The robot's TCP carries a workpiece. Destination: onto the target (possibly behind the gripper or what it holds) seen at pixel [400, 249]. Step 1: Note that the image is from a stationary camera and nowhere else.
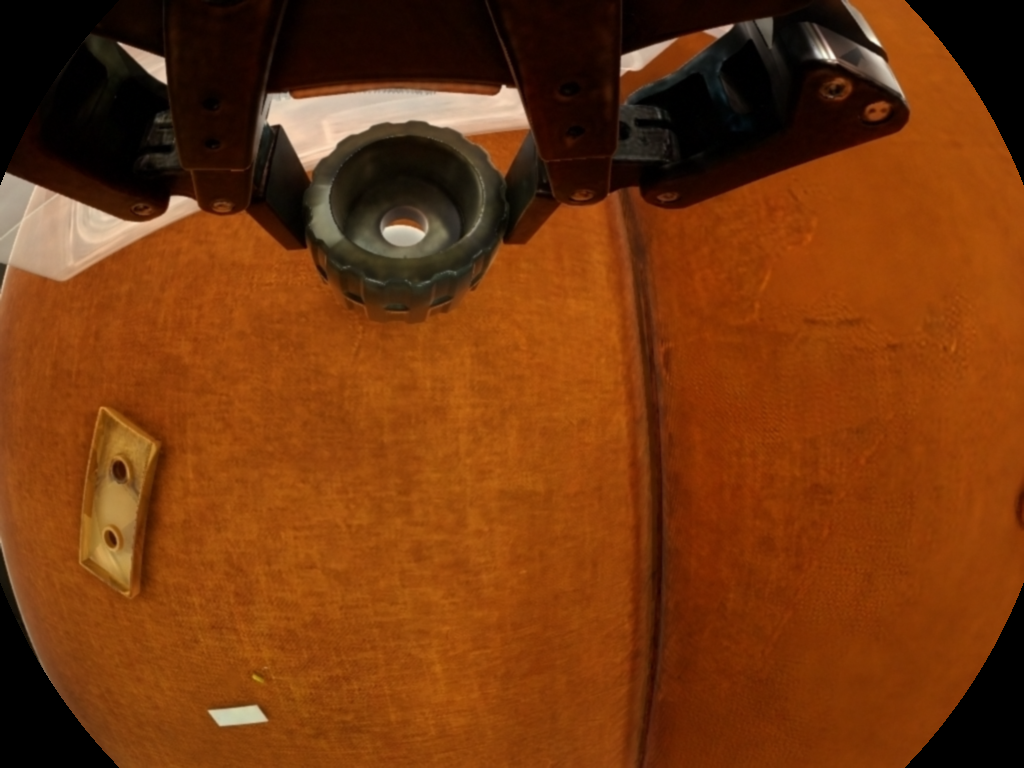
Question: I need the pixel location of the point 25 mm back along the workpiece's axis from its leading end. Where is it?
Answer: (406, 199)
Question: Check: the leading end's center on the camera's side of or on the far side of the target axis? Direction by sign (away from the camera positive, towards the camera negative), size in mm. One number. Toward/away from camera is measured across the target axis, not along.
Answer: -2
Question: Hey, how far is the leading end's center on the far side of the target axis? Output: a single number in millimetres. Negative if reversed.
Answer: -2
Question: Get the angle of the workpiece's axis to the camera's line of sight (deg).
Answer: 28 degrees
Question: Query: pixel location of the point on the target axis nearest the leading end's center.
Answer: (401, 233)
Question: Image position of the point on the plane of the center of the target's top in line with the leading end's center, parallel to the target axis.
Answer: (401, 255)
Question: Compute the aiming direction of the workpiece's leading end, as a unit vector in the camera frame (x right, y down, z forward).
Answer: [-0.29, 0.10, 0.95]
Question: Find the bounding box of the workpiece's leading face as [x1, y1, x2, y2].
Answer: [315, 169, 490, 324]
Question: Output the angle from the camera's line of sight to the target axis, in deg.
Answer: 26 degrees
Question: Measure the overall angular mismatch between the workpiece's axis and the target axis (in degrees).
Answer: 1 degree
